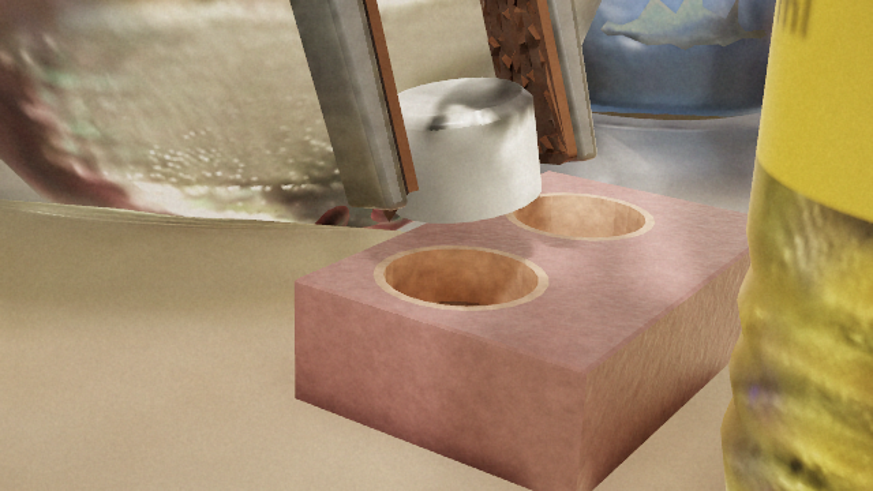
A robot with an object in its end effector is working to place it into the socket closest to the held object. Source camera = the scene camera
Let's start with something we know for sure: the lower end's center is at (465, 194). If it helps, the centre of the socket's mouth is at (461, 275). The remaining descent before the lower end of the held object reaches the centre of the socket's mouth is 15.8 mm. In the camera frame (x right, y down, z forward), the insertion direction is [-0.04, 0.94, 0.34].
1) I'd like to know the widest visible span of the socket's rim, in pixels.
155
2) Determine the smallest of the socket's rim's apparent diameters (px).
57
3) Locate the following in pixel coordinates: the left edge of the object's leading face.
(390, 202)
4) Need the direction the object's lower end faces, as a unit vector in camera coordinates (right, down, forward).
[0.12, 0.92, 0.38]
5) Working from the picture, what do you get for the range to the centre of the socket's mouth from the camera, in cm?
22.5 cm
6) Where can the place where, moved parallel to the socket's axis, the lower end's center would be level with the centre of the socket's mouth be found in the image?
(462, 269)
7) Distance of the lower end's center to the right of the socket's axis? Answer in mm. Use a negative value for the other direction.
0.1
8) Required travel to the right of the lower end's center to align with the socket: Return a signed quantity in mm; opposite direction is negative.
-0.1
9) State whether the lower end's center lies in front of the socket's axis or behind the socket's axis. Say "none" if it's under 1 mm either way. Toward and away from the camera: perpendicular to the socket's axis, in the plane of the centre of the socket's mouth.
behind
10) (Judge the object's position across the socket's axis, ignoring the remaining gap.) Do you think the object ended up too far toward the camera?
No
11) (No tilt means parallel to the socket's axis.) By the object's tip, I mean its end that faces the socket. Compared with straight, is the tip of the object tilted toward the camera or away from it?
The tip is tilted 3° away from the camera.
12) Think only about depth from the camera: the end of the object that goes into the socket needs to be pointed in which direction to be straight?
Toward the camera
